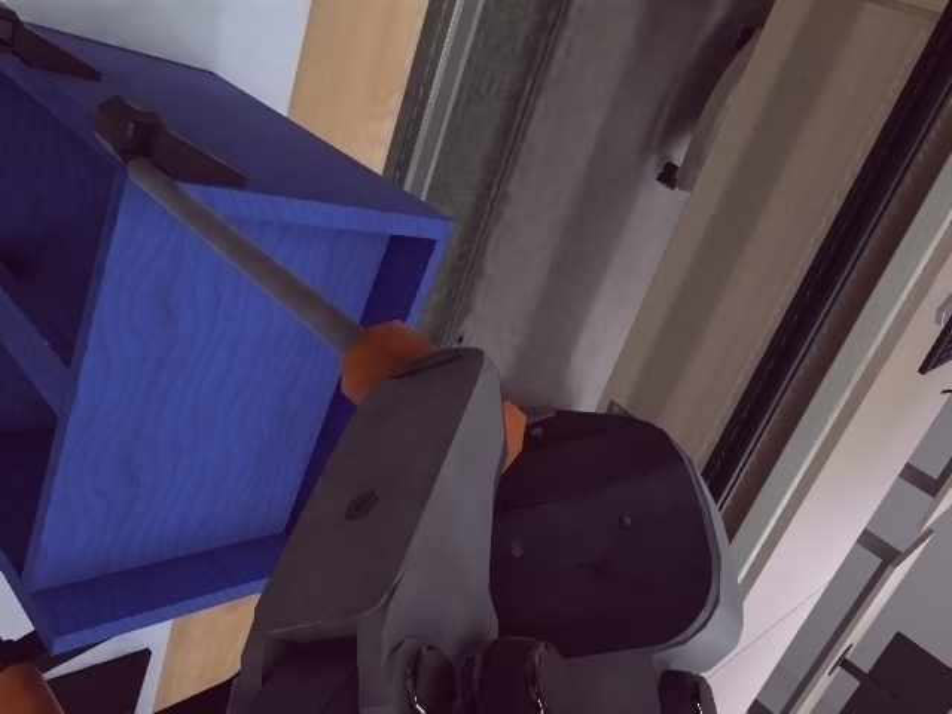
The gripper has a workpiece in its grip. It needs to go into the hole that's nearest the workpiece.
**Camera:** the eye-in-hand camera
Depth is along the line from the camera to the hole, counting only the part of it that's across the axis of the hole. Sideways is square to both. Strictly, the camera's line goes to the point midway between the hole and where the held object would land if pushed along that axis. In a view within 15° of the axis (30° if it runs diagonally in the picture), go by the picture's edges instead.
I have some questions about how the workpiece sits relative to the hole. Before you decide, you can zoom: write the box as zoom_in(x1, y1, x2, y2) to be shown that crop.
zoom_in(80, 100, 230, 250)
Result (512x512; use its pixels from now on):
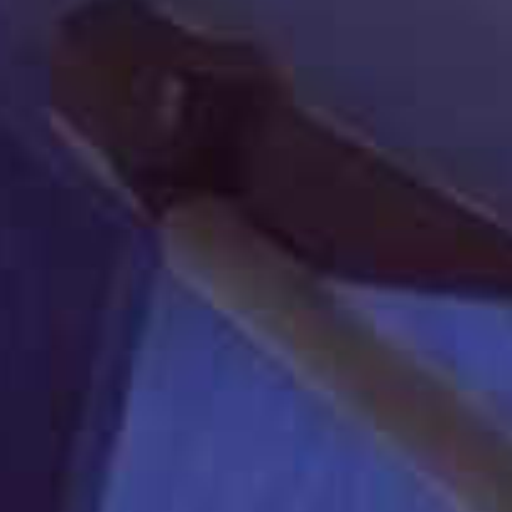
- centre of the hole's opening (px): (205, 134)
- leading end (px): (181, 224)
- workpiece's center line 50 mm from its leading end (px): (468, 454)
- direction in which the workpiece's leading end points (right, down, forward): [-0.63, -0.44, 0.64]
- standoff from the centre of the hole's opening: 2.4 mm
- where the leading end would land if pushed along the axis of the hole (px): (166, 212)
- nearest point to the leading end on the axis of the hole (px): (220, 146)
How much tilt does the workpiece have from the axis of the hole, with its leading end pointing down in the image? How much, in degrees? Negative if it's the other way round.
+0.5
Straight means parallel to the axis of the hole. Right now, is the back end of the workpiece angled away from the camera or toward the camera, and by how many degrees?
Toward the camera, 7.4 degrees
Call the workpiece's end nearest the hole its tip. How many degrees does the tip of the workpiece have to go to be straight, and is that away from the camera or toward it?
7.4°, toward the camera
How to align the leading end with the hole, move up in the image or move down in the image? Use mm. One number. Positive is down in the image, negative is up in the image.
-6.3
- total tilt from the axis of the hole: 7.5°
